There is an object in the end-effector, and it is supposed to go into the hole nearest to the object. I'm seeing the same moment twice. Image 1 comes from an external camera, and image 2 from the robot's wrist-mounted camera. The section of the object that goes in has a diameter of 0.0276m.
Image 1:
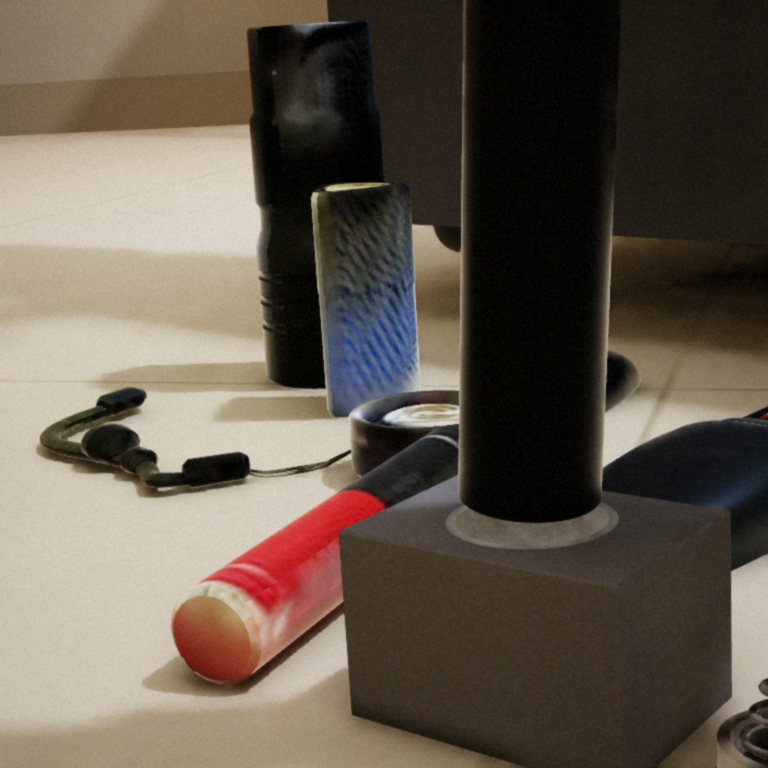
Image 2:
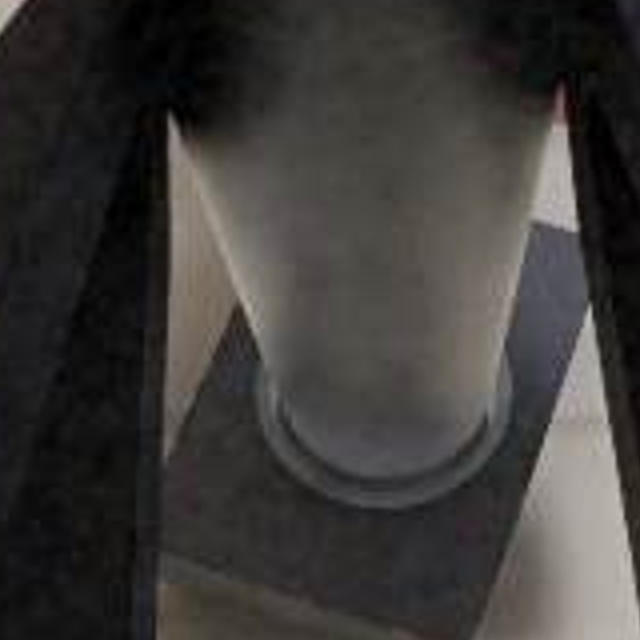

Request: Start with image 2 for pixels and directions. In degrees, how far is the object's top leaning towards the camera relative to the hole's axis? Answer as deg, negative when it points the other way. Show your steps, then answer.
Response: If it were straight, the object would be seen about 16° from end-on
It's seen about 12° from end-on
Its top leans 16 - 12 = 4° closer to the camera, so its leading end points farther from the camera
So: 4
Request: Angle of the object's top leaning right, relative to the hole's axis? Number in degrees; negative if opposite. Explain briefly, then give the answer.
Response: Leading end at (385, 376)
50 mm back along its center line: (378, 279)
If it were straight, that would be at (393, 248)
The difference has a component of 13.3 px left
At about 9.83 px/mm, that's 13.3 / 9.83 = 1.4 mm
Its top leans asin(1.4 / 50) = 2° that way, so its leading end points right
So: -2
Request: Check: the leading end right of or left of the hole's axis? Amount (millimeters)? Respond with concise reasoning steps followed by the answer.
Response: Leading end at (385, 376), hole at (383, 387)
Gap along the axis ≈ 4.4 mm
Pushed straight in, it lands at (385, 385)
Its miss has a component of 1.5 px right
Scale that way ≈ 7.65 px/mm
Offset = 1.5 / 7.65 = 0.2 mm
So: Right, 0.2 mm
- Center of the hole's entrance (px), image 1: (531, 519)
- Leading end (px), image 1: (529, 497)
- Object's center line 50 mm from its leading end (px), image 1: (535, 242)
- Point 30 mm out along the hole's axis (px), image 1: (525, 369)
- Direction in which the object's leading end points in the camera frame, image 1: [0.00, 0.96, 0.28]
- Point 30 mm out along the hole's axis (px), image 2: (387, 321)
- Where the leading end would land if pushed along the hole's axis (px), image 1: (530, 518)
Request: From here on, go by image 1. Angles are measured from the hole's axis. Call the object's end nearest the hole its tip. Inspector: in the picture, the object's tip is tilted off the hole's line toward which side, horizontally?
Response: Left
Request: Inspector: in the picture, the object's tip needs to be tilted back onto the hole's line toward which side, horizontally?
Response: Right
